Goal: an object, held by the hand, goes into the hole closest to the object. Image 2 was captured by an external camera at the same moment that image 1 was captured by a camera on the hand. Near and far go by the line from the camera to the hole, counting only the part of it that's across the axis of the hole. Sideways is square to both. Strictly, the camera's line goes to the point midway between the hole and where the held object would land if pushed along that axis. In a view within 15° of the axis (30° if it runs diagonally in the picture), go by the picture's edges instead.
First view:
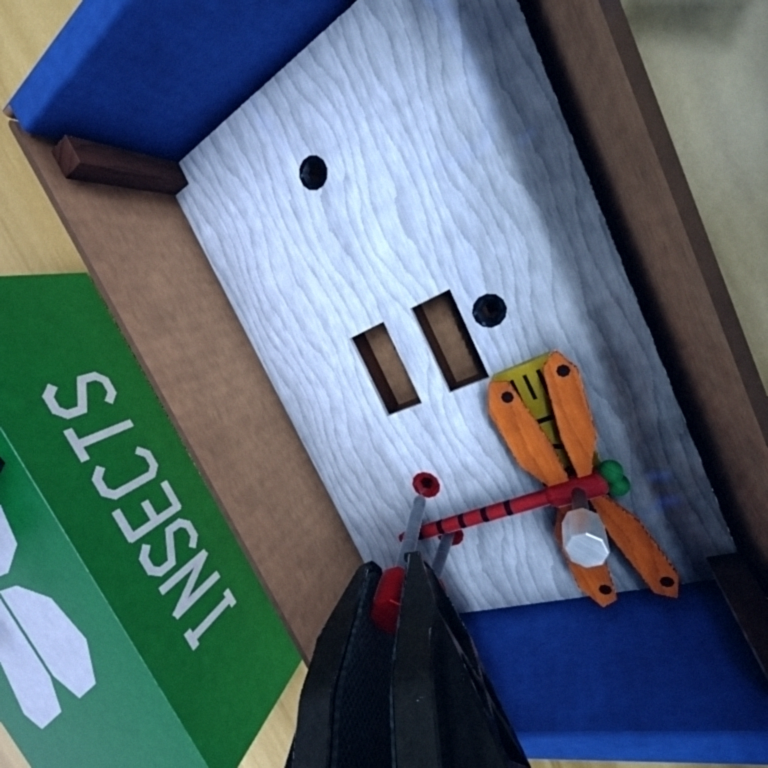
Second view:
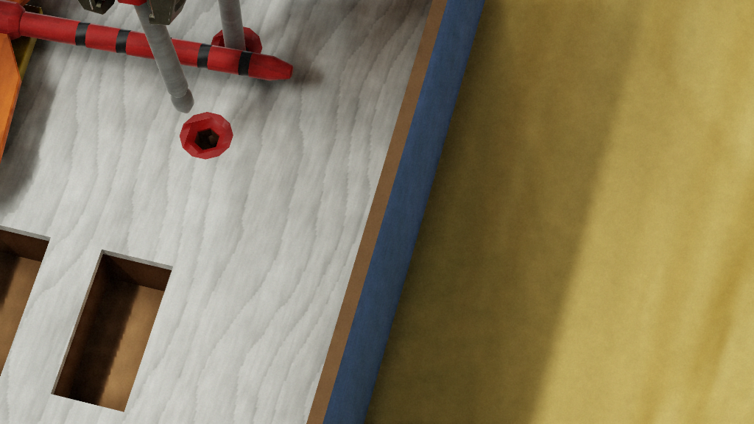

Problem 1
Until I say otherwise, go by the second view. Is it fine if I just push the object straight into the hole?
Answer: Not yet. Swing the object's back end 6° right and 5° closer to the camera, pivoting on its leading end. Shift the object 2.8 mm right. Then push it straight in.
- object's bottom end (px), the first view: [421, 496]
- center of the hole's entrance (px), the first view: [426, 484]
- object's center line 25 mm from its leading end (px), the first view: [409, 543]
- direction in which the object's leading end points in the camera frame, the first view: [0.21, -0.26, 0.94]
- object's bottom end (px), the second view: [186, 110]
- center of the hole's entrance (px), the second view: [206, 135]
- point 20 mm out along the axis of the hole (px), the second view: [197, 84]
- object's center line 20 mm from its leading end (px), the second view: [163, 50]
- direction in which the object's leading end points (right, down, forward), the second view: [0.14, 0.50, 0.85]
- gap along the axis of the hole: 11.9 mm
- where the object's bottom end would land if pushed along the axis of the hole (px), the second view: [192, 140]
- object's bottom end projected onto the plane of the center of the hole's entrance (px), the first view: [429, 479]
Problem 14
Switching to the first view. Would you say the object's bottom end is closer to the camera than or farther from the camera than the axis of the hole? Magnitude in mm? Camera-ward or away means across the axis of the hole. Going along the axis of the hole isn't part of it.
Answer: 2.8 mm closer
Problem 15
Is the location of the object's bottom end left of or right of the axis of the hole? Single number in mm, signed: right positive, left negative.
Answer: 0.2
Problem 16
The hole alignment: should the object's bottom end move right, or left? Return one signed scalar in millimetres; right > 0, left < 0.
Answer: -0.2
